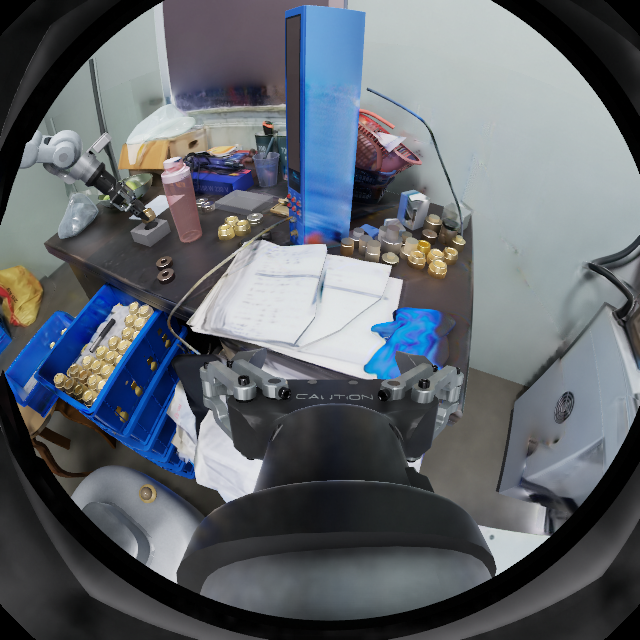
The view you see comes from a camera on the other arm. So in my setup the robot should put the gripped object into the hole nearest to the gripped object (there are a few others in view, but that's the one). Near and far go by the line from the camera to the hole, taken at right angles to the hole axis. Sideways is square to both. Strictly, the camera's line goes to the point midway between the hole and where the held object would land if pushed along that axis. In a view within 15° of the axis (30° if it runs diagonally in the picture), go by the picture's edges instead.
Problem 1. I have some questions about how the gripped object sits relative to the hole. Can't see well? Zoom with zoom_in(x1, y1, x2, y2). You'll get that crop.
zoom_in(90, 170, 190, 270)
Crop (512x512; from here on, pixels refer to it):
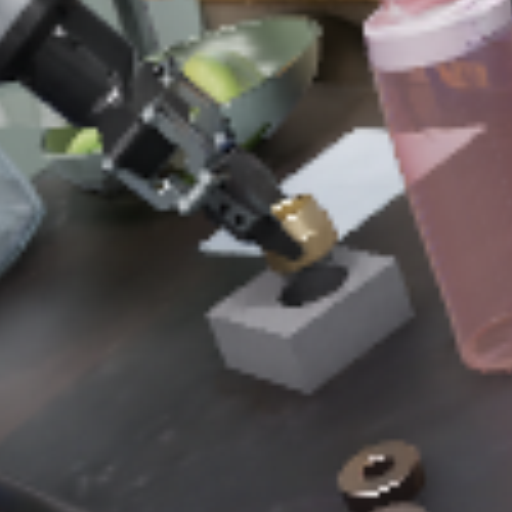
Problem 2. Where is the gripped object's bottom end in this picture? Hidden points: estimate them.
[304, 252]
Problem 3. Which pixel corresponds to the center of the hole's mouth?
[313, 286]
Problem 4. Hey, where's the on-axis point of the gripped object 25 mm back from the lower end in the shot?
[286, 213]
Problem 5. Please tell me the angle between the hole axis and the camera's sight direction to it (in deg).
66°
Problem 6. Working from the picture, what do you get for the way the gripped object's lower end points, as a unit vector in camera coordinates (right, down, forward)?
[0.10, 0.63, 0.77]
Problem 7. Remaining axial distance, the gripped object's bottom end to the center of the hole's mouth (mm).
Hard to tell at this size: roughly 0 to 63 mm. A closer look would help.
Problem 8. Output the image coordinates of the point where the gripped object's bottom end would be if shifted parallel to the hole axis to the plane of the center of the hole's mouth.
[315, 283]
